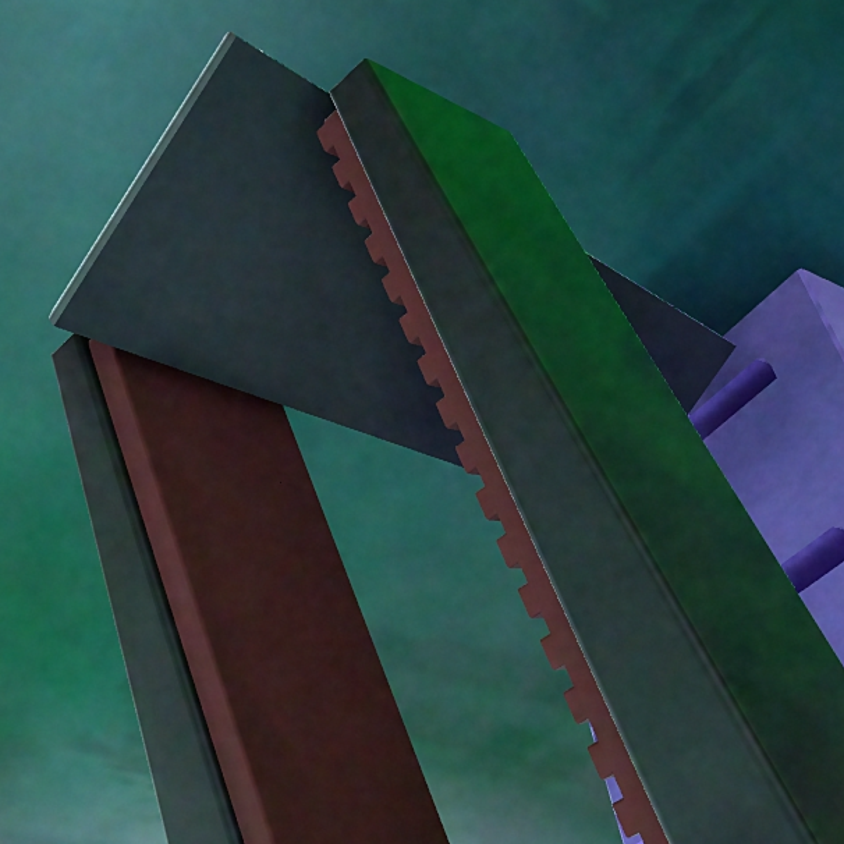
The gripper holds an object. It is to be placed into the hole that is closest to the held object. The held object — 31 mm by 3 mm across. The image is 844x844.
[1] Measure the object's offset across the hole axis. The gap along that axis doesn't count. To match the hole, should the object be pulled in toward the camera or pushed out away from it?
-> Pushed out

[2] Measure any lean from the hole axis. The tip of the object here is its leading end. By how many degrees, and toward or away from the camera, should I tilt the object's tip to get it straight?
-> 11.7 degrees, toward the camera.

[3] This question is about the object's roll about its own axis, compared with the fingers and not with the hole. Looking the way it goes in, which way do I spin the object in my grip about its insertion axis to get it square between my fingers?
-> Clockwise

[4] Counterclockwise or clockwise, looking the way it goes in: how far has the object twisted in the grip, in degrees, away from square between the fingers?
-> counterclockwise, 23.5 degrees

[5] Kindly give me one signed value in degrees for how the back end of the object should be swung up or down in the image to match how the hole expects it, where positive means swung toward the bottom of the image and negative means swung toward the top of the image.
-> +4.8°

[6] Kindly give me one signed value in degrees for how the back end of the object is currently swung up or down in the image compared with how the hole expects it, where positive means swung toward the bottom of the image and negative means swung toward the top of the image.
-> -4.8°

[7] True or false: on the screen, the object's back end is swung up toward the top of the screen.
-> True

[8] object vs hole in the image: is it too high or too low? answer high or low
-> low

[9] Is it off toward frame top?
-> No

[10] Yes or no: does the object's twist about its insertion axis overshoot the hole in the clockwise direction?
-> No

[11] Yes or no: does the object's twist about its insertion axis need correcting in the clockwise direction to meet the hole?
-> Yes

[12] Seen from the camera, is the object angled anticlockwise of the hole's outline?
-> Yes
